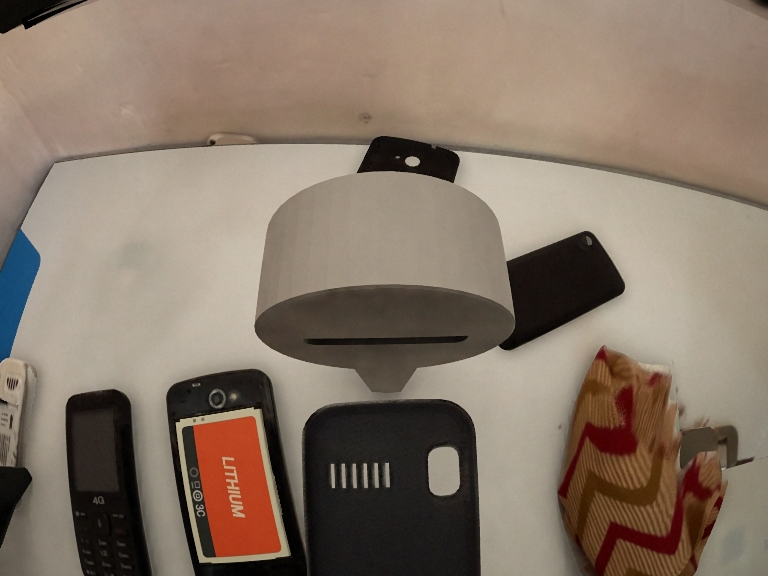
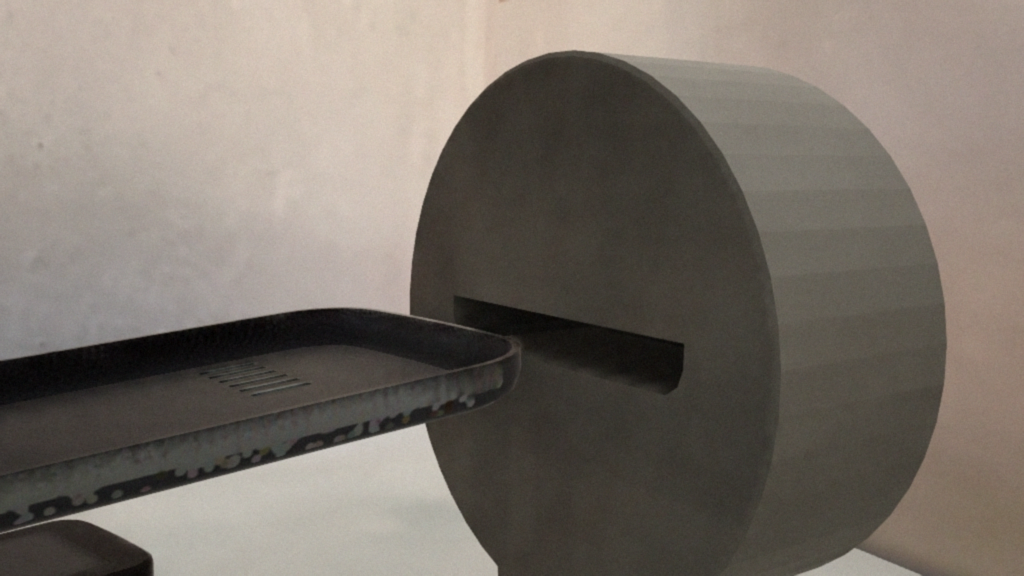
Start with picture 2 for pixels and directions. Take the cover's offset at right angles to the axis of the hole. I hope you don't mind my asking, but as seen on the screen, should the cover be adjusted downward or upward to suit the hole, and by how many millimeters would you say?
Downward, 2.1 mm
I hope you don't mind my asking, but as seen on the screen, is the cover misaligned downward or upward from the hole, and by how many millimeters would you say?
Upward, 2.1 mm
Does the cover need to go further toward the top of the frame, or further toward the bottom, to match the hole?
Further toward the bottom
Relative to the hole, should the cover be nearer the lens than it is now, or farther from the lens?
Farther
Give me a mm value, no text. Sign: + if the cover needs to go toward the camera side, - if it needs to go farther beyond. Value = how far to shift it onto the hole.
-0.8
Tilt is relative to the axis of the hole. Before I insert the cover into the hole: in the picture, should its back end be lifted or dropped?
Lifted
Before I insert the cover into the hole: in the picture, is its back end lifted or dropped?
Dropped
